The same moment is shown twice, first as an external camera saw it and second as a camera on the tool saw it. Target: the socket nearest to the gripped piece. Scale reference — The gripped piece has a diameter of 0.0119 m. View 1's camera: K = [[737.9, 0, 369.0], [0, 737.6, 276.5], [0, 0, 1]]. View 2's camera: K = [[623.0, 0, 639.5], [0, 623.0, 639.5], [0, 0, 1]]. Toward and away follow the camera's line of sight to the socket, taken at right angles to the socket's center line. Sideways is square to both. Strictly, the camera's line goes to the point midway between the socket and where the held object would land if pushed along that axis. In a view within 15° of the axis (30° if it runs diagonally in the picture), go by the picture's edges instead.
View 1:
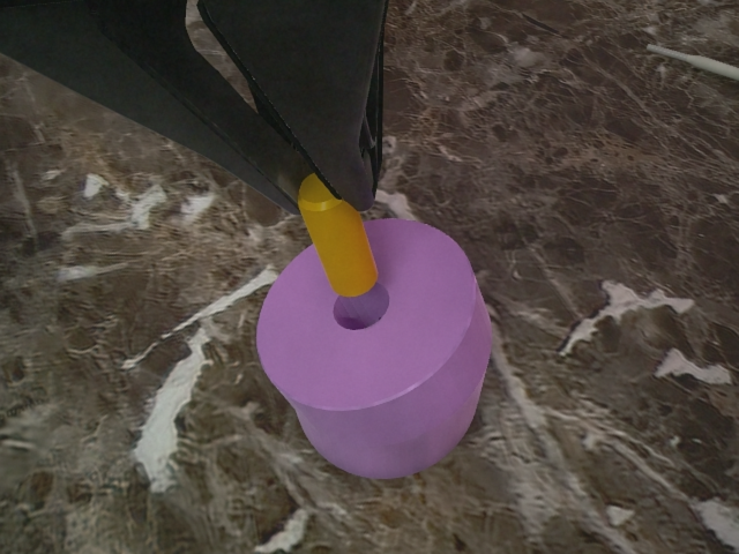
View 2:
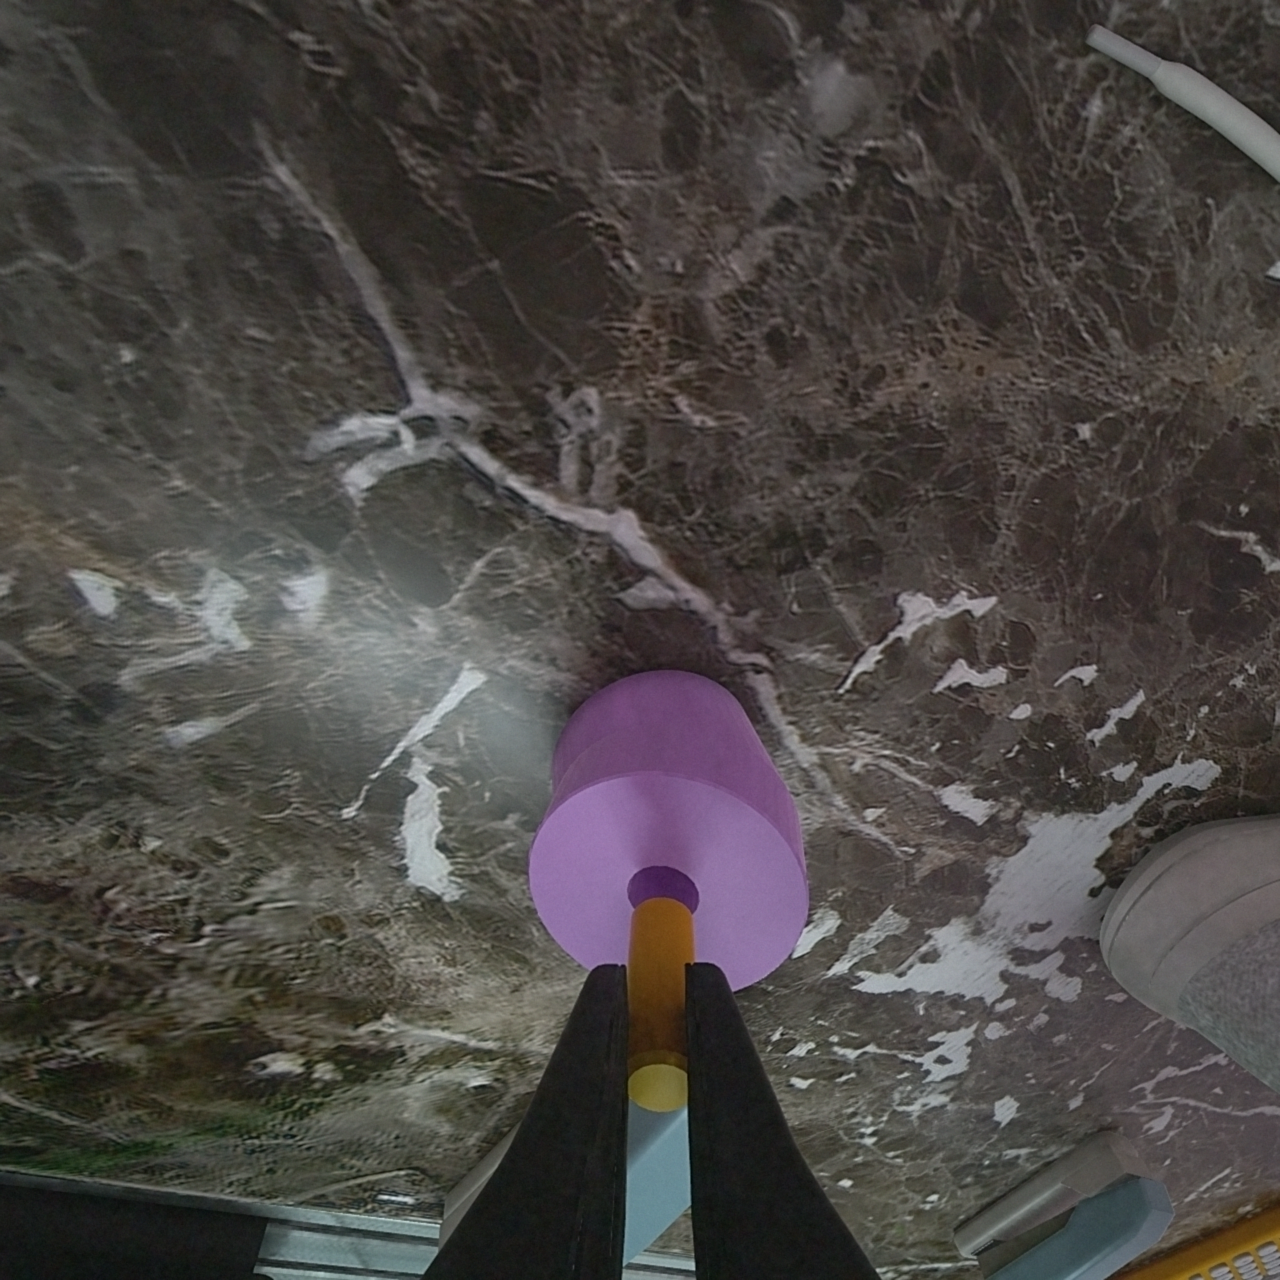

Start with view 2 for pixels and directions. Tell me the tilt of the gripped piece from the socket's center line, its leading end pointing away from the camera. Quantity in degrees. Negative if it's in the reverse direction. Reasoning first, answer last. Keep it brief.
If it were straight, the gripped piece would be seen about 45° from end-on
It's seen about 44° from end-on
Its rear end leans 45 - 44 = 1° nearer to the camera, so its leading end points further from the camera
=> 1
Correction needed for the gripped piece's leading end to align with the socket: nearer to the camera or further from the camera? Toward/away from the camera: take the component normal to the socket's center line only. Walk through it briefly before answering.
View 2: leading end at [661, 918], socket at [662, 895]
View 1: leading end at [354, 280], socket at [361, 304]
Let g be the gap along the axis, d the offset away from view 2's camera, and s the offset to the right in view 2
s ≈ 0.6 mm
In view 2 it looks 4.0 mm out along the axis: 0.69 g + 0.73 d = 4.0
In view 1 it looks 6.0 mm out along the axis: 0.66 g - 0.55 d - 0.51 s = 6.0
Solving: g = 7.9 mm, d = -2.0 mm
=> Further
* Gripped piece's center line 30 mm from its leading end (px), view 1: [323, 192]
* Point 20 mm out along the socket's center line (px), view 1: [332, 255]
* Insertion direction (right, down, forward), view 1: [0.32, 0.60, 0.73]
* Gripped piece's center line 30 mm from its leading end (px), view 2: [660, 1074]
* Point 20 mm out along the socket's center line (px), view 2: [648, 979]
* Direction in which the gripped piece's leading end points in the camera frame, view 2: [0.04, -0.33, 0.94]
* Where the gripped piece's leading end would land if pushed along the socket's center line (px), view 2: [666, 888]
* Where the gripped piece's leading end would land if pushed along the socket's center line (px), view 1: [365, 298]
